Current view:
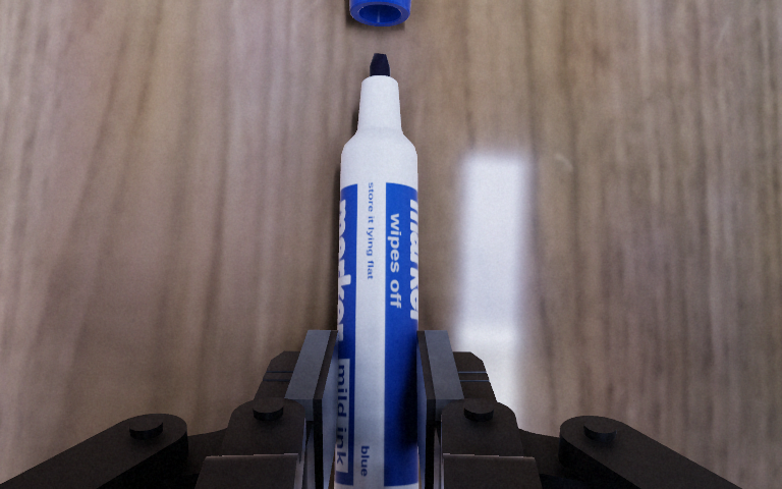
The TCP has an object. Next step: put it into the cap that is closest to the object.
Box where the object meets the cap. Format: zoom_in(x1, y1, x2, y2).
zoom_in(200, 0, 460, 260)
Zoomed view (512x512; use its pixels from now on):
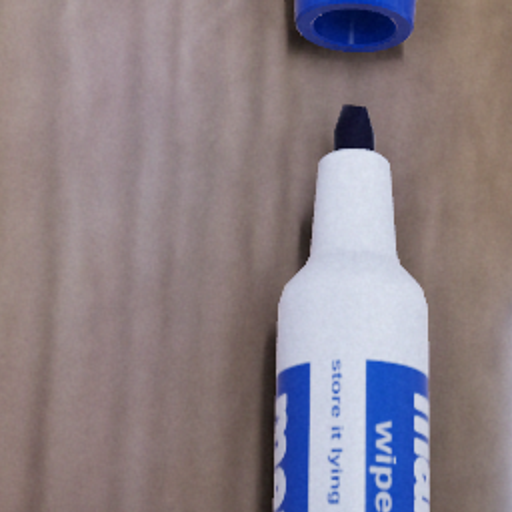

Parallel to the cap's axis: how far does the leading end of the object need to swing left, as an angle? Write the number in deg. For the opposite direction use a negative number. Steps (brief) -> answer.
Leading end at (350, 100)
30 mm back along its center line: (348, 331)
If it were straight, that would be at (343, 337)
The difference has a component of 5.0 px right
At about 8.24 px/mm, that's 5.0 / 8.24 = 0.6 mm
Its tail end leans asin(0.6 / 30) = 1° that way, so its leading end points left
Answer: -1

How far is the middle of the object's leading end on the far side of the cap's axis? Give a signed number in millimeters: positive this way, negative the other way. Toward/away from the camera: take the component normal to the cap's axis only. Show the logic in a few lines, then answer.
Leading end at (350, 100), cap at (354, 28)
Gap along the axis ≈ 11.4 mm
Pushed straight in, it lands at (353, 12)
Its miss has a component of 16.0 px to the near side
Scale that way ≈ 3.46 px/mm
Offset = 16.0 / 3.46 = 4.6 mm
Answer: -4.6

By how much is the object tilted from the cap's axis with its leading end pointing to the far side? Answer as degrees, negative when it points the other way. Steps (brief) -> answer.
If it were straight, the object would be seen about 68° from end-on
It's seen about 63° from end-on
Its tail end leans 68 - 63 = 5° to the near side, so its leading end points to the far side
Answer: 5

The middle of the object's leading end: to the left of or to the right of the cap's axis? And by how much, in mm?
0.2 mm left
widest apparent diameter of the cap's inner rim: 82 px
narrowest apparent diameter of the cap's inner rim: 36 px
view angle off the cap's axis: 66 degrees
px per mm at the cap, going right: 7.8
